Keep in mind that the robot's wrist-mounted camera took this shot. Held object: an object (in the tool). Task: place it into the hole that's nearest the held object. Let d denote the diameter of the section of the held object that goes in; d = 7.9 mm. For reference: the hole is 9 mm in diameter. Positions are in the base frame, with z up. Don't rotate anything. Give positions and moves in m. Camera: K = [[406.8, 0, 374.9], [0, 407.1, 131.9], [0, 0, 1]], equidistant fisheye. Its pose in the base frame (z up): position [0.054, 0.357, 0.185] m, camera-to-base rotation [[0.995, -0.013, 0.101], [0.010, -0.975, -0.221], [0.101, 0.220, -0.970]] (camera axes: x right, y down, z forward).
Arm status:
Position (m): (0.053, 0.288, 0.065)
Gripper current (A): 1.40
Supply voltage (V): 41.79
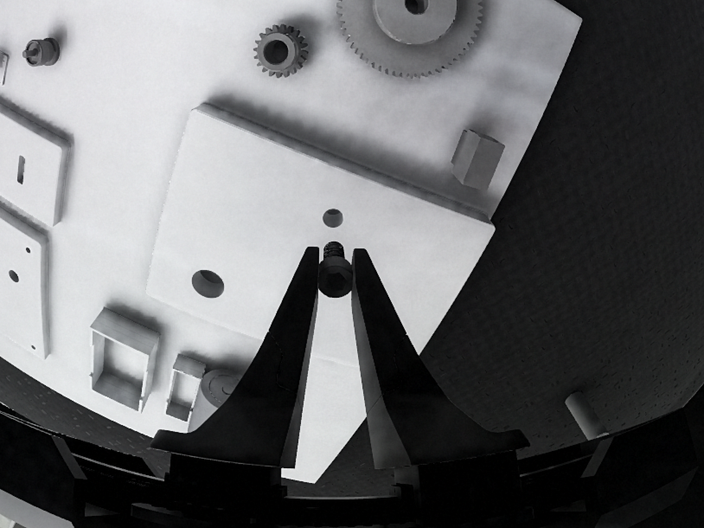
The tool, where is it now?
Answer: (0.053, 0.288, 0.065)

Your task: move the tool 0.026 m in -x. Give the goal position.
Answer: (0.027, 0.288, 0.065)

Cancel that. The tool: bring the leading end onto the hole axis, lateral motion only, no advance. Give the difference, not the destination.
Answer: (0.000, 0.002, 0.000)
